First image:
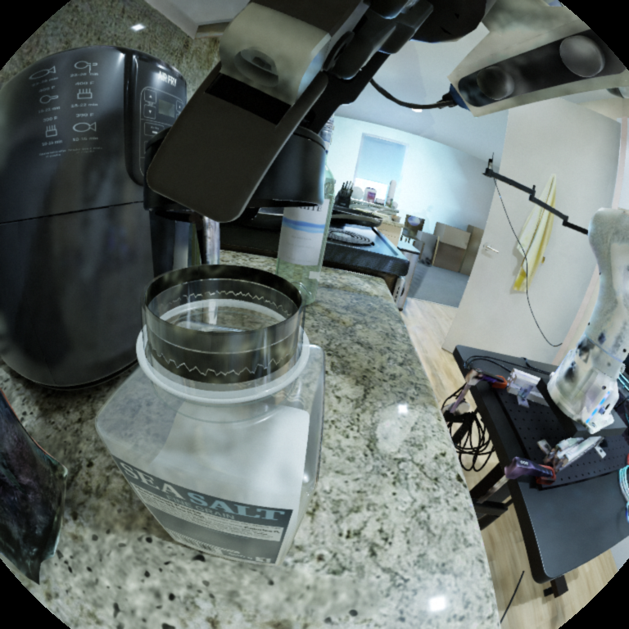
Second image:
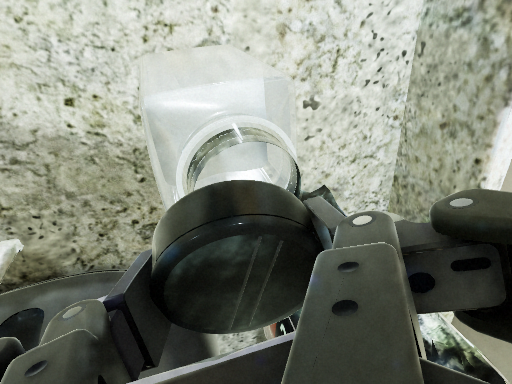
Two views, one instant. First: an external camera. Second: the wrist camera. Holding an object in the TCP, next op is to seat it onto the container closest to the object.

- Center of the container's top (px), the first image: (223, 289)
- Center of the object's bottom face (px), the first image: (233, 205)
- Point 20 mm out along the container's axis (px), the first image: (227, 220)
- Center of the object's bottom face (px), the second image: (234, 241)
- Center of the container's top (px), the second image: (249, 194)
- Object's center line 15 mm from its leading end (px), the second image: (240, 276)
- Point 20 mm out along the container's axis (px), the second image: (264, 221)
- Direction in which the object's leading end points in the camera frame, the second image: [-0.18, -0.62, 0.76]
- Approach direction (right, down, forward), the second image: [-0.29, -0.48, 0.83]
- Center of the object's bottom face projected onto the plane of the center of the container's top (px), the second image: (221, 207)
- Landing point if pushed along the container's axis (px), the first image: (228, 274)
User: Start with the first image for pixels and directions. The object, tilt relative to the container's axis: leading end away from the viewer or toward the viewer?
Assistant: Toward
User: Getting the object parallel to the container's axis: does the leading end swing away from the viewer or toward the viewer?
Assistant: Away
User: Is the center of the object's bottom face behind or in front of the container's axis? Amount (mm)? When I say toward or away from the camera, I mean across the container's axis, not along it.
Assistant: Behind, 12.6 mm
